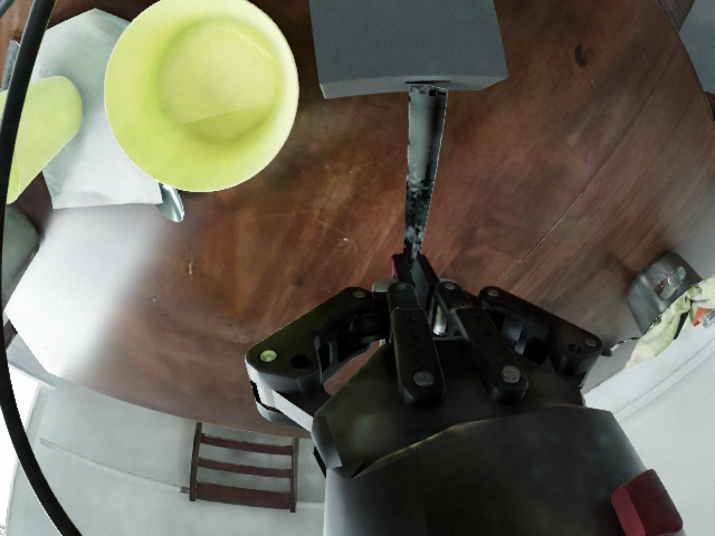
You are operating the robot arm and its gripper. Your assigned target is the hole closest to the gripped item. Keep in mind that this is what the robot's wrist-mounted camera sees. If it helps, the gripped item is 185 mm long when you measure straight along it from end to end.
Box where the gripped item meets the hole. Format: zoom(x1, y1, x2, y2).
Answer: zoom(350, 60, 520, 230)
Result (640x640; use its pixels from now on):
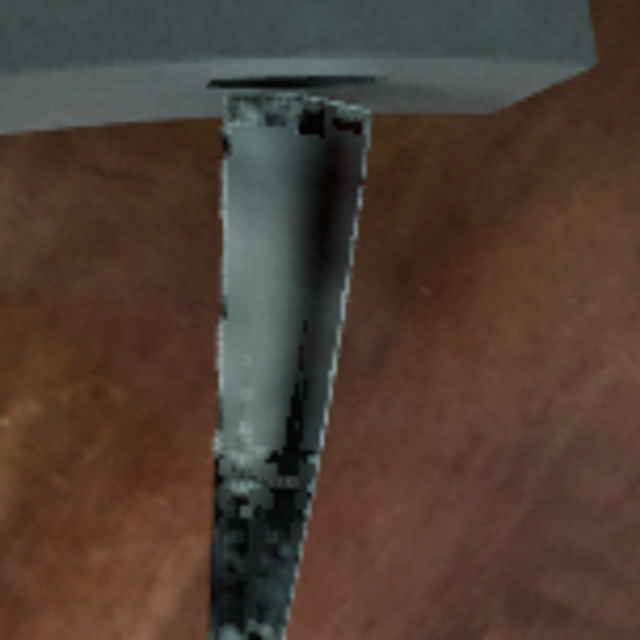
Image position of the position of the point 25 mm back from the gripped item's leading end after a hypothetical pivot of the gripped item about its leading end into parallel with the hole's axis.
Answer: (321,293)
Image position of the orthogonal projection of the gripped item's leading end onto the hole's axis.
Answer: (297,91)
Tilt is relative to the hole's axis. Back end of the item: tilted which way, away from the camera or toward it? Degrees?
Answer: Away from the camera, 8°
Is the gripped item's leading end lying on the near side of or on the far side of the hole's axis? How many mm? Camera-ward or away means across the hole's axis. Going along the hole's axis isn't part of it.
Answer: Can't tell exactly from this view: probably between 4.0 mm to the near side and 6.0 mm to the far side. A closer look or another angle would help.
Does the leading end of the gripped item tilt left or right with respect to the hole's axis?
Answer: right
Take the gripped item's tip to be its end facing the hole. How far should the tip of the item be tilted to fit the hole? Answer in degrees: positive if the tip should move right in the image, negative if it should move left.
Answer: -11°
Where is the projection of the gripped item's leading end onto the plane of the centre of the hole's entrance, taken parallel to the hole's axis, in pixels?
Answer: (296,86)
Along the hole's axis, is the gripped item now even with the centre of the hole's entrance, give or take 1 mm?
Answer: yes
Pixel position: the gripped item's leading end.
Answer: (297,93)
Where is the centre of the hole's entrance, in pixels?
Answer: (295,83)
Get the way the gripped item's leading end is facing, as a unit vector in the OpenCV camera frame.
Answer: [0.03, -0.86, -0.50]
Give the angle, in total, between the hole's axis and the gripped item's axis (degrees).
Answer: 14
